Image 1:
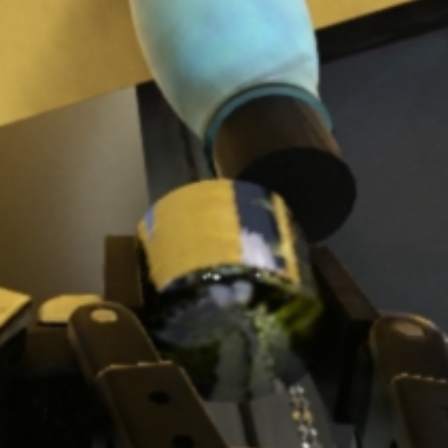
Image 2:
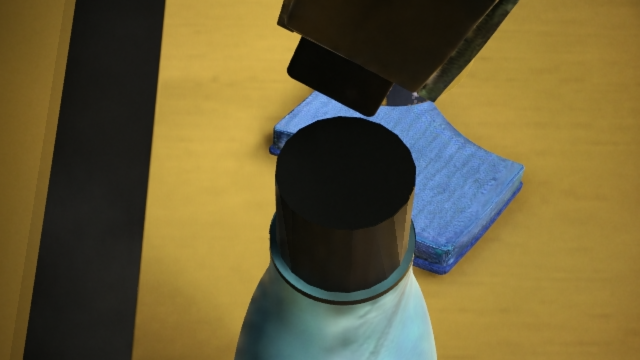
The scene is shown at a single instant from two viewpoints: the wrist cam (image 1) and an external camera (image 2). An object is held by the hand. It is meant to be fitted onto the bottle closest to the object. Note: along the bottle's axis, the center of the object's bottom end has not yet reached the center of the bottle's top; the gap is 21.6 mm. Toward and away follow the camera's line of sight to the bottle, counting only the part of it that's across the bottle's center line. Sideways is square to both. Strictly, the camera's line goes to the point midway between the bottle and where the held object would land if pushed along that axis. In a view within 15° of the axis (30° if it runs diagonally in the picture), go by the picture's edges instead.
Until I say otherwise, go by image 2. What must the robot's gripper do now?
Swing the object's rear end 4° toward the camera, pivoting on its leading end. Shift the object 9 mm left and 21 mm toward the camera. Then slide it straight on.
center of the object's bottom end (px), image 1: (217, 246)
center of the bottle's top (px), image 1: (291, 201)
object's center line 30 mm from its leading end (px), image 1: (229, 345)
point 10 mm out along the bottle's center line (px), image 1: (300, 225)
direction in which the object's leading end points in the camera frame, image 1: [0.05, -0.56, 0.83]
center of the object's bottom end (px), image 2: (391, 45)
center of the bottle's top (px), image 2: (345, 171)
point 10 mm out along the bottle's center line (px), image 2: (347, 145)
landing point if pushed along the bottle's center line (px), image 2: (386, 103)
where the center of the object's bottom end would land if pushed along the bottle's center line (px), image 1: (205, 192)
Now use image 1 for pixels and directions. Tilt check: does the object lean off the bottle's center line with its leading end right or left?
right
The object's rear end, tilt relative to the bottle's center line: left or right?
left
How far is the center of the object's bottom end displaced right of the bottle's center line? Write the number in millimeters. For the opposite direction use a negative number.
-20
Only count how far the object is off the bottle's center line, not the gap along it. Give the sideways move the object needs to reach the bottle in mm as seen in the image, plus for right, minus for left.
+20 mm
